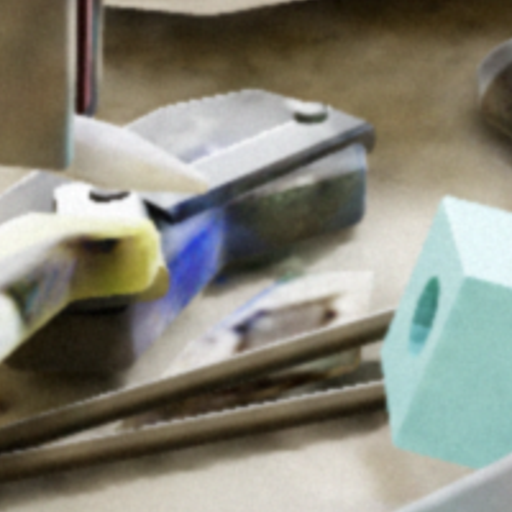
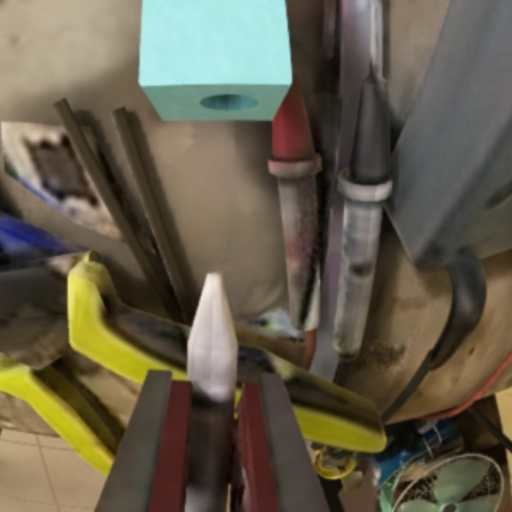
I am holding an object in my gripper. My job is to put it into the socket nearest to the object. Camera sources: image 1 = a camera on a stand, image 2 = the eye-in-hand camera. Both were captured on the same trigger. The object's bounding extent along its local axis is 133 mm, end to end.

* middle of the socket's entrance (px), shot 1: (423, 317)
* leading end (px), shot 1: (208, 186)
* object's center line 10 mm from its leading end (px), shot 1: (121, 161)
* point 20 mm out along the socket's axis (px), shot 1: (248, 270)
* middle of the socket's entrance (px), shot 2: (228, 102)
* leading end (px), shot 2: (214, 272)
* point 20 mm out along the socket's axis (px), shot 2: (229, 223)
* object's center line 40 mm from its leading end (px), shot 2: (206, 495)
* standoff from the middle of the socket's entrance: 26.7 mm
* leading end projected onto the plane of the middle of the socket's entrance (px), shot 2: (214, 88)
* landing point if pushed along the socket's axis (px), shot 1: (445, 249)

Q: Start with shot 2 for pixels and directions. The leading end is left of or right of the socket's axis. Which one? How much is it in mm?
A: left, 2.3 mm

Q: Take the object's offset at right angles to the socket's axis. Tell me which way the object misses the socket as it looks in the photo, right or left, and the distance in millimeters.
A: Left, 2.3 millimeters

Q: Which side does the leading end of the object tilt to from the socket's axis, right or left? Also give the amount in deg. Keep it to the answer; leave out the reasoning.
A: 0 deg

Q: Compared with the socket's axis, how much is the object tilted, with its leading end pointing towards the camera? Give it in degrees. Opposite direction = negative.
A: -1

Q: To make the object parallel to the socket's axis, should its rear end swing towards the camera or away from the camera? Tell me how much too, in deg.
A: away, 1 deg

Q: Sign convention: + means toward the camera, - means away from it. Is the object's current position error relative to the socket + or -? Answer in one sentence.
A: The error is +.

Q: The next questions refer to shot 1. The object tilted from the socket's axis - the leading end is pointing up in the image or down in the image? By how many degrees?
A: down, 1 deg
